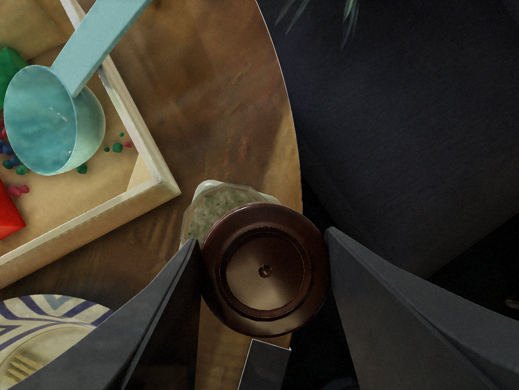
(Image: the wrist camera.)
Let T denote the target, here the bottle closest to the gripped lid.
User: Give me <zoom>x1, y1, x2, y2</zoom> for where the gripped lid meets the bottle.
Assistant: <zoom>130, 130, 380, 380</zoom>
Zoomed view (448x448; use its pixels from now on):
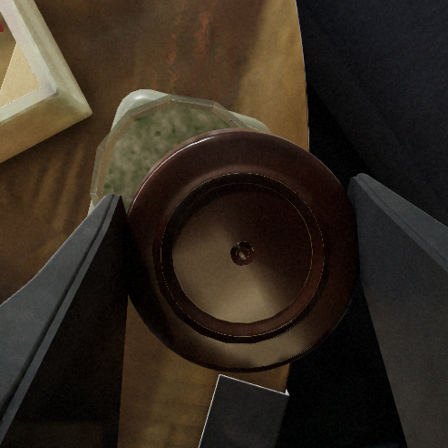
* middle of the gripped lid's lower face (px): (238,240)
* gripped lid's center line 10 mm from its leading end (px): (241,251)
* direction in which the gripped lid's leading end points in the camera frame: [-0.05, -0.02, 1.00]
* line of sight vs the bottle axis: 1 degree
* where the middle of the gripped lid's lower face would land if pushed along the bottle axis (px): (234,235)

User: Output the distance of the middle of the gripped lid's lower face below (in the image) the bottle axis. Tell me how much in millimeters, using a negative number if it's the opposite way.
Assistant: 11.2

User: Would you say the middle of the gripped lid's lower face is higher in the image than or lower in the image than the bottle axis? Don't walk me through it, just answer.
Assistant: lower

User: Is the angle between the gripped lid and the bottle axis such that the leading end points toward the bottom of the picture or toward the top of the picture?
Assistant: up
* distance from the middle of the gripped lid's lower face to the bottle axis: 16.4 mm
